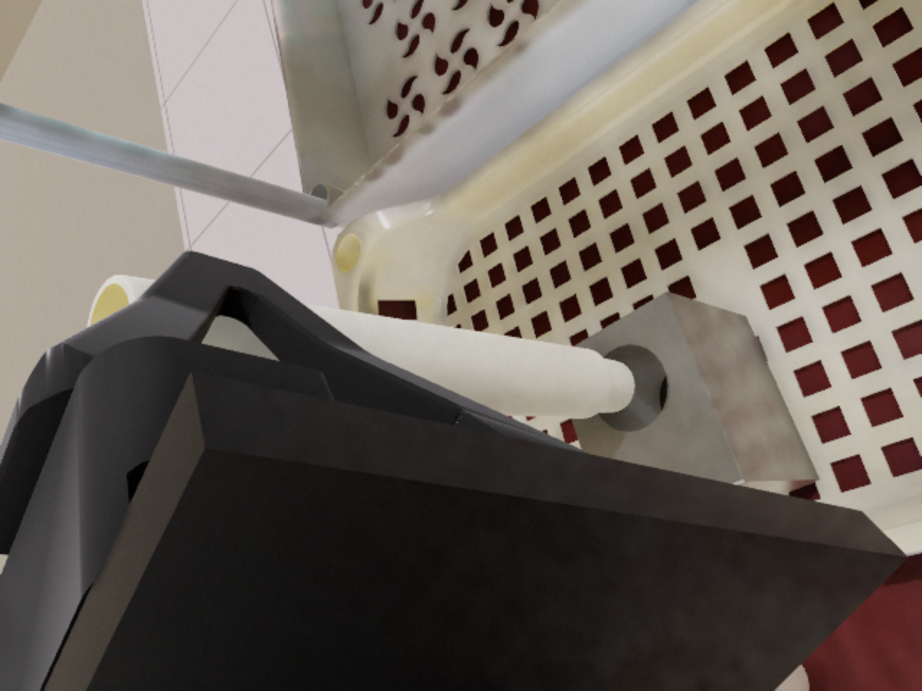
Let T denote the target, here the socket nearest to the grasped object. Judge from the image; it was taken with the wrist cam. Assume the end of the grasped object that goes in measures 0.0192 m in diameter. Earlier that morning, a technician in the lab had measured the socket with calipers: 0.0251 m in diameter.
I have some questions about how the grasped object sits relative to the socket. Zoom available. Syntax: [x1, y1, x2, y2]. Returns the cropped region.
[410, 200, 720, 510]
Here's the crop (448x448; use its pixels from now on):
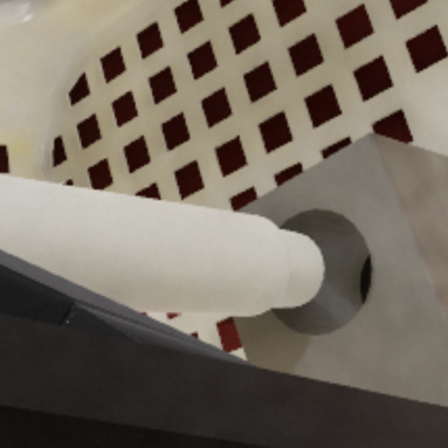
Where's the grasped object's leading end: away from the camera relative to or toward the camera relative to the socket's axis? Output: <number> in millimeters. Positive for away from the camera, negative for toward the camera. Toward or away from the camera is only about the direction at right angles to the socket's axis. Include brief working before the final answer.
Leading end at (291, 269), socket at (314, 271)
Gap along the axis ≈ 4.5 mm
Pushed straight in, it lands at (304, 271)
Its miss has a component of 10.5 px away from the camera
Scale that way ≈ 4.32 px/mm
Offset = 10.5 / 4.32 = 2.4 mm
Answer: 2.4
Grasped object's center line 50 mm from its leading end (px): (122, 252)
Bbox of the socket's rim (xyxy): [261, 208, 372, 335]
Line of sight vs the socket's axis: 32°
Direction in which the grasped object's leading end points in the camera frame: [0.70, 0.09, 0.71]
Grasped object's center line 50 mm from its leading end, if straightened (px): (126, 248)
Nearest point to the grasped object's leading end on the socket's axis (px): (302, 270)
